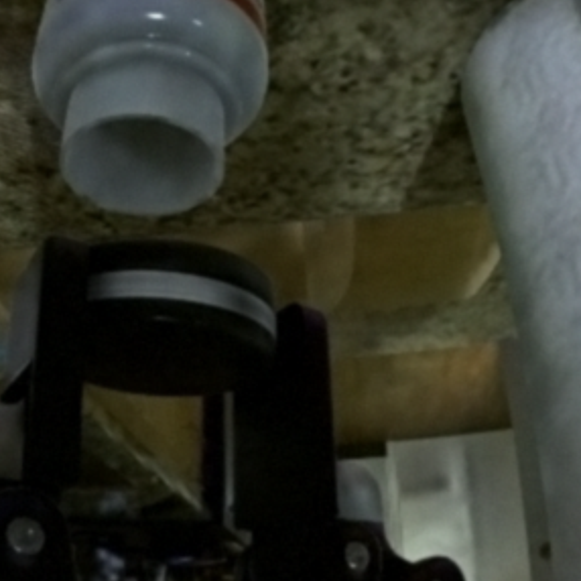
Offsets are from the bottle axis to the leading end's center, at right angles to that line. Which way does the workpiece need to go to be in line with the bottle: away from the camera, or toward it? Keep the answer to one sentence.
It needs to go toward the camera.

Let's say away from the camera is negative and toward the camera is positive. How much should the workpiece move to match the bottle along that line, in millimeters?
+4.2 mm

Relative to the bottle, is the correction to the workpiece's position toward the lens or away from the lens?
Toward the lens

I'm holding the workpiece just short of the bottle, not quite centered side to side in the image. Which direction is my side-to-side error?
Rightward.

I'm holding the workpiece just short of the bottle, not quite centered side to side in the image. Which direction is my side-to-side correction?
Leftward.

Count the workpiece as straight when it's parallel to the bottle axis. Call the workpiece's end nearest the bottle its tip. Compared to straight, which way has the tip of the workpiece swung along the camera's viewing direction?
Toward the camera

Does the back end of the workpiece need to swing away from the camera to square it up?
No
